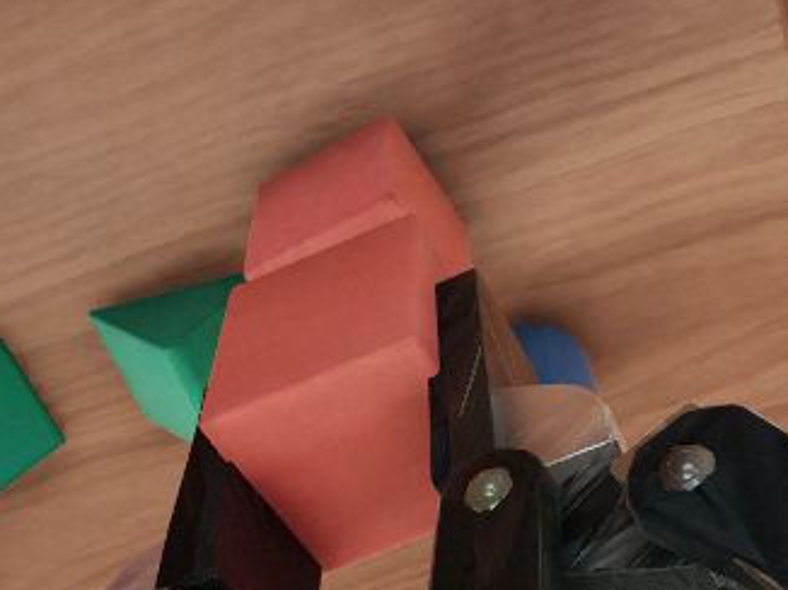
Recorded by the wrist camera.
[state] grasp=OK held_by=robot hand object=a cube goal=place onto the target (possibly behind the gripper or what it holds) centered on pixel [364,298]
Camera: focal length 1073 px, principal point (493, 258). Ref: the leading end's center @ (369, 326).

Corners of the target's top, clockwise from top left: (239, 275), (394, 193), (483, 321), (338, 392)
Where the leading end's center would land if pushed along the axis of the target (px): (368, 238)
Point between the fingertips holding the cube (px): (375, 374)
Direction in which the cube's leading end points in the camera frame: [-0.09, -0.54, 0.84]
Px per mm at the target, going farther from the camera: 4.9

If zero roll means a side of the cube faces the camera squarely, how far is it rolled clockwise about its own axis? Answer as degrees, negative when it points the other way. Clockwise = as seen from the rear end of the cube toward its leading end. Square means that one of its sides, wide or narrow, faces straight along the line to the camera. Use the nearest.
-27.3

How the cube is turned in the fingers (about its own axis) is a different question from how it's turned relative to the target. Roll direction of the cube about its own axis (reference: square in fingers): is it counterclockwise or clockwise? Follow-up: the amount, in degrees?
Clockwise, 1.9°
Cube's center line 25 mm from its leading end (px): (367, 444)

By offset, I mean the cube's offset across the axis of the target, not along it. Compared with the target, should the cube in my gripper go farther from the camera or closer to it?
It should go farther from the camera.

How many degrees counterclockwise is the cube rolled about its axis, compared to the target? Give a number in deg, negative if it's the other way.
-5.2

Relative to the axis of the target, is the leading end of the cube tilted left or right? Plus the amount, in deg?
Right, 0.7°
